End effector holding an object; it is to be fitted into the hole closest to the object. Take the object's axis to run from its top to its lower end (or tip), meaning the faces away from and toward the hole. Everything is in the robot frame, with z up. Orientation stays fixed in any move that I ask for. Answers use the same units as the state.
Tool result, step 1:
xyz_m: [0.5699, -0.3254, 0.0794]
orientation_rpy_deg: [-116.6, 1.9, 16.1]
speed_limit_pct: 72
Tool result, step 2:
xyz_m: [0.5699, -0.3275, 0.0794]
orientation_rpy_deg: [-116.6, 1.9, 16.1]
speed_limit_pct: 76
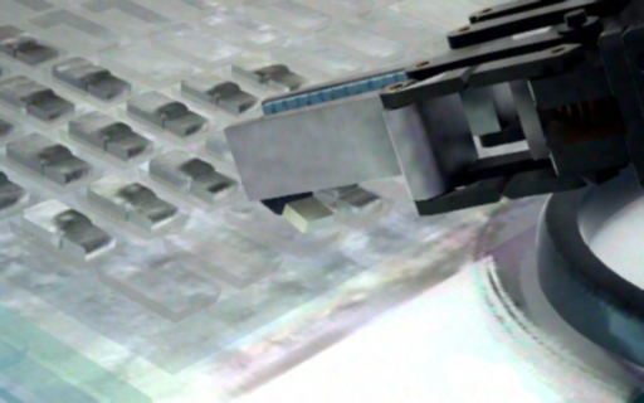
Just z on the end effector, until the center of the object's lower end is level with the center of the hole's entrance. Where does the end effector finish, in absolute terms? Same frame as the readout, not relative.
[0.5699, -0.3275, 0.0713]

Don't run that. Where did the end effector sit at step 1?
[0.5699, -0.3254, 0.0794]
